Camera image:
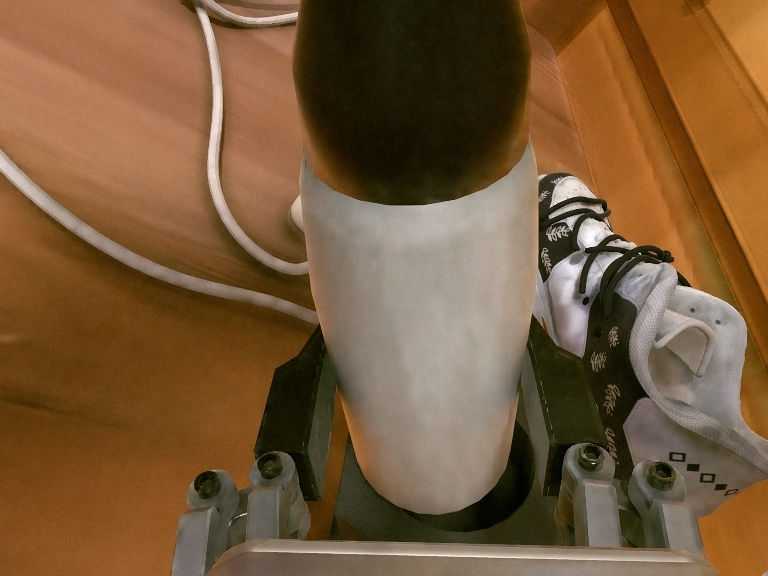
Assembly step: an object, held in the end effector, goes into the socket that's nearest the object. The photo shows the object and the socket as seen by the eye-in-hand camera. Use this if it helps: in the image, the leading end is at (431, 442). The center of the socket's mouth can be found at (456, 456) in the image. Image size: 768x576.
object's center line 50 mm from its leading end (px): (427, 361)
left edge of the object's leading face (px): (358, 442)
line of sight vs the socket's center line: 32°
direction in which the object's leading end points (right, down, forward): [0.09, 0.67, 0.73]
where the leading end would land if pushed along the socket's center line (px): (432, 455)
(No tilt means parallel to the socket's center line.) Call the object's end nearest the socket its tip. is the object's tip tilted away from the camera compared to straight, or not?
yes
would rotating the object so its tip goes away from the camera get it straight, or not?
no
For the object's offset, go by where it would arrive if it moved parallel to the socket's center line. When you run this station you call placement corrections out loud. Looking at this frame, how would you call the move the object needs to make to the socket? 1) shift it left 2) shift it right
2
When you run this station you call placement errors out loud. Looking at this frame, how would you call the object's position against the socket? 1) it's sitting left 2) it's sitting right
1
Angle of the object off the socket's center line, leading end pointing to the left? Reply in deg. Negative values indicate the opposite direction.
0
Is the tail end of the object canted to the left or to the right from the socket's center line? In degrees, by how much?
0°
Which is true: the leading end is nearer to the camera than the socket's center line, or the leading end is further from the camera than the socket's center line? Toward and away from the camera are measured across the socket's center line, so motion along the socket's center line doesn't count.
further
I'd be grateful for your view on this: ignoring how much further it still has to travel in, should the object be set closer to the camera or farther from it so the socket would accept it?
closer
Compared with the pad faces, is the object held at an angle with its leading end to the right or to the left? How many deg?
0°
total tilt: 5°
